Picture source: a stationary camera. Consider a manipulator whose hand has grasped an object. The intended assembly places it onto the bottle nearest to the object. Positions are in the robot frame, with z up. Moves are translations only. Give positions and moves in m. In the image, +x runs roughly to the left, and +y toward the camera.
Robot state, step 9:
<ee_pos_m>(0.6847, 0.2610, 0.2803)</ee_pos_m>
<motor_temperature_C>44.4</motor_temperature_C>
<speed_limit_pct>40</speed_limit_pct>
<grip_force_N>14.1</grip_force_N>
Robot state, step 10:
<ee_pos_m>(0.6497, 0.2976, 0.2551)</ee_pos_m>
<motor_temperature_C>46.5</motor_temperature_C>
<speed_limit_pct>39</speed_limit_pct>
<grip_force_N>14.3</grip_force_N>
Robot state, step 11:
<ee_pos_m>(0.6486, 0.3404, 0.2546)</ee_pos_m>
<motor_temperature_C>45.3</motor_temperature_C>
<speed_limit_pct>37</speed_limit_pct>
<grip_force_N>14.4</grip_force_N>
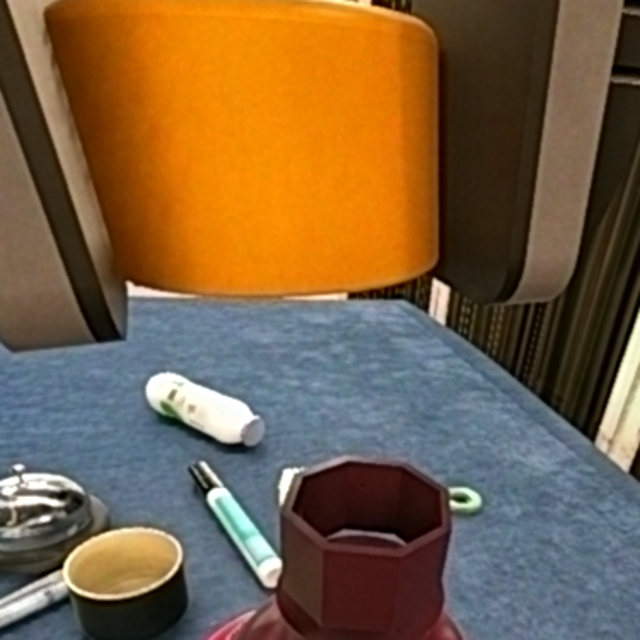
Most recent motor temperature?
45.3 C
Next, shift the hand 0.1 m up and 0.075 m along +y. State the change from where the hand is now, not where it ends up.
(0.0000, 0.0750, 0.1000)
